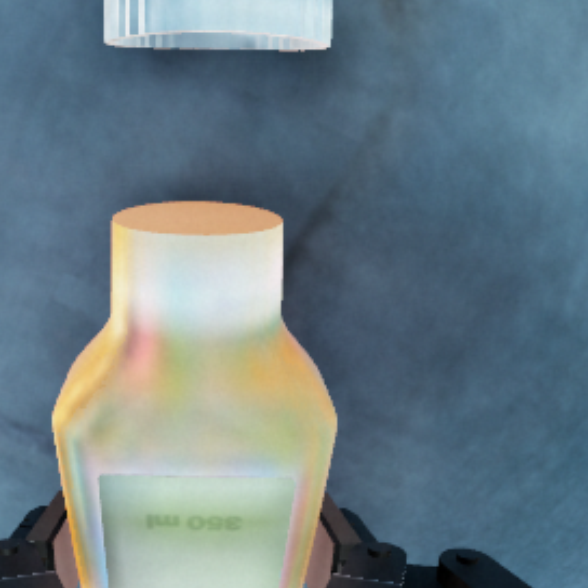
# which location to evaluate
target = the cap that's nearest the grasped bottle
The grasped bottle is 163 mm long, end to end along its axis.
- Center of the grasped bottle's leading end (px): [197, 215]
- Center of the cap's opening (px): [218, 41]
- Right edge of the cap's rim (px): [320, 47]
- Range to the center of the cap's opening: 10.4 cm
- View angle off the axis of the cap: 85°
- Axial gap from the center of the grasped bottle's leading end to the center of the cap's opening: 34.0 mm
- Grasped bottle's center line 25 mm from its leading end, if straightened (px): [196, 330]
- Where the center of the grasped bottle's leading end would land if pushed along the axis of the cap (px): [198, 41]
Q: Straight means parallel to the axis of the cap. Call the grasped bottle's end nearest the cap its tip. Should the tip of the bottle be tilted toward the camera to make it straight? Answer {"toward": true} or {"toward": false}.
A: {"toward": true}
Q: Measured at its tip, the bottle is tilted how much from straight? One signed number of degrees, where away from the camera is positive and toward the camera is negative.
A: +2°
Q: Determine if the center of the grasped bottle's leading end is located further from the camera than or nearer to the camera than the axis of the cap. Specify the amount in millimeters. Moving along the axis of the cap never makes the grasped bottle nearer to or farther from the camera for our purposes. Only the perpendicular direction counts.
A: Can't tell exactly from this view: probably between 14.0 mm nearer and 6.0 mm further. I'd look again from closer, or from another side.
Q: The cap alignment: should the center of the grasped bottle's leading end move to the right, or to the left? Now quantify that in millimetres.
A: 3.6 mm right
